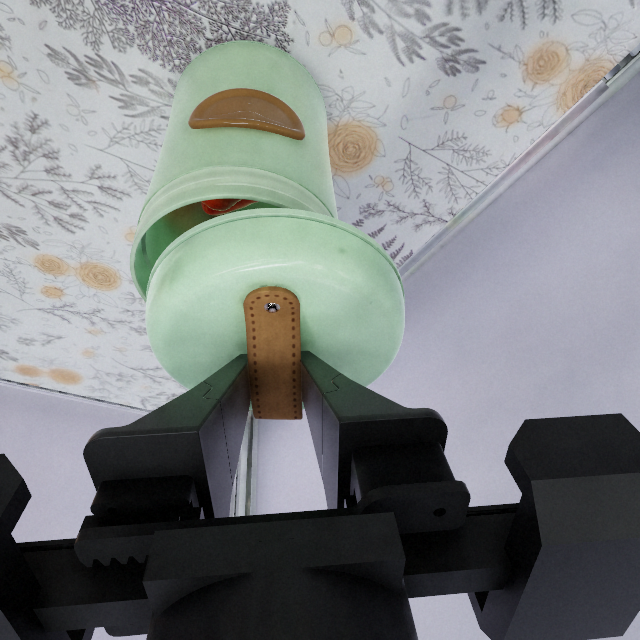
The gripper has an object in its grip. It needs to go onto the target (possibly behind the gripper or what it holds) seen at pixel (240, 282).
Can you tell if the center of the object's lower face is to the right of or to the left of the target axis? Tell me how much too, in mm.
18.4 mm right

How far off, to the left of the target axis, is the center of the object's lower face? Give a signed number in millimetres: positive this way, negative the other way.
-18.4

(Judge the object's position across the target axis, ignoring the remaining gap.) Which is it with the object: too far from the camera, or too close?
Too close to the camera, 10.7 mm.

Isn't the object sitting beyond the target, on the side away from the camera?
No

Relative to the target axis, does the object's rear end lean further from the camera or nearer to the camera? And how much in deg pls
1° nearer

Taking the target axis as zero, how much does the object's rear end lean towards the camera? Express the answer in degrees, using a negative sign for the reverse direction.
1

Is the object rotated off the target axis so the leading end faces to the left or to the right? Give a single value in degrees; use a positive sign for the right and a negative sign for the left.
0

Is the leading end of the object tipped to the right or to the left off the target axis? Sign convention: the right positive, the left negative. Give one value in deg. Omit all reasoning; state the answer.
0
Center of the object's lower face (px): [278, 310]
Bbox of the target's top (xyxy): [129, 194, 343, 343]
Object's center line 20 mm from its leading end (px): [278, 346]
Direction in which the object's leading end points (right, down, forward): [-0.05, -0.77, 0.64]
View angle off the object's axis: 49°
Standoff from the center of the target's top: 26.6 mm
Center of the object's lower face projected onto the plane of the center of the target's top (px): [278, 269]
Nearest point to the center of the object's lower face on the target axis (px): [237, 324]
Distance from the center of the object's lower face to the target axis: 21.3 mm
